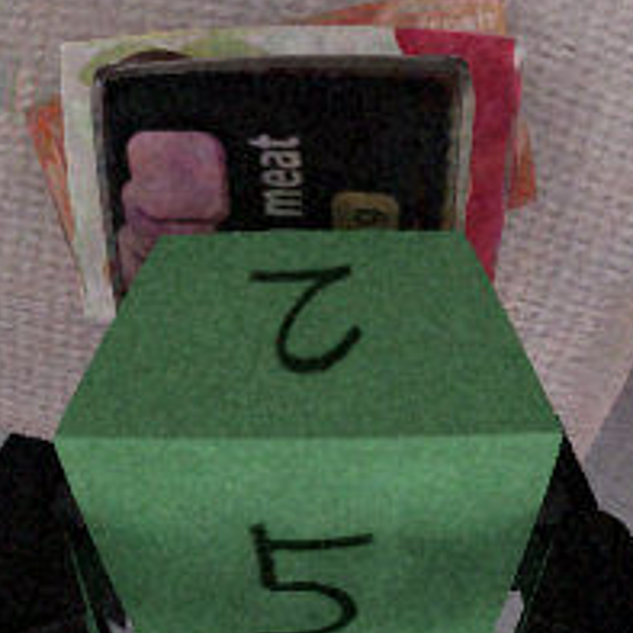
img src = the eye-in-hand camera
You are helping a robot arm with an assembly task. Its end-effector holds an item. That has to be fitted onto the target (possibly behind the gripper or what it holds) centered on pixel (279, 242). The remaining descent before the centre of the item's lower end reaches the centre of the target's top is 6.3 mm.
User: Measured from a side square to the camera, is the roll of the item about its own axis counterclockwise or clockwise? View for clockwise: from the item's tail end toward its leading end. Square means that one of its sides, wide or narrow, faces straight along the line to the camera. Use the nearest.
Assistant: Counterclockwise
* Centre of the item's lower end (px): (314, 357)
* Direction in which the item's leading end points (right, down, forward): [0.00, -0.58, 0.82]
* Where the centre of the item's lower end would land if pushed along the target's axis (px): (314, 345)
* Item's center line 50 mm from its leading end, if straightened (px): (308, 491)
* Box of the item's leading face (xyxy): [159, 229, 464, 457]

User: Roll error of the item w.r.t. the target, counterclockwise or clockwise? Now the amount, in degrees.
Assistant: Counterclockwise, 1°

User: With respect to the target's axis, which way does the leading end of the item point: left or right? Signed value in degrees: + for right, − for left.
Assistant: -1

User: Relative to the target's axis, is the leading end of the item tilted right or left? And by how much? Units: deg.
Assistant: Left, 1°
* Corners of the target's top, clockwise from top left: (86, 94), (474, 84), (449, 380), (126, 379)

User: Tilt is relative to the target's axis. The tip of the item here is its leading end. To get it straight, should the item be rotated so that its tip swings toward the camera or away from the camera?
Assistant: Away from the camera

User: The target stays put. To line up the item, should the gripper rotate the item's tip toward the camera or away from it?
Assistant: Rotate the tip 5° away from the camera.

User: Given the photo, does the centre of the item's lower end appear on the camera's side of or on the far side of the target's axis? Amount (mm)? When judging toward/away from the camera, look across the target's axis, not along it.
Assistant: Far side, 27 mm

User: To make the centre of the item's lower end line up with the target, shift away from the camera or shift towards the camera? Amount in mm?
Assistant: Towards, 27 mm

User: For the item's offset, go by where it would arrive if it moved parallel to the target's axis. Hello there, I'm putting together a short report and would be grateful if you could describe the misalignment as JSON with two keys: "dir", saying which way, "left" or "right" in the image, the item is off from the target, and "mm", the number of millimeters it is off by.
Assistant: {"dir": "right", "mm": 12}
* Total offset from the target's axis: 30 mm
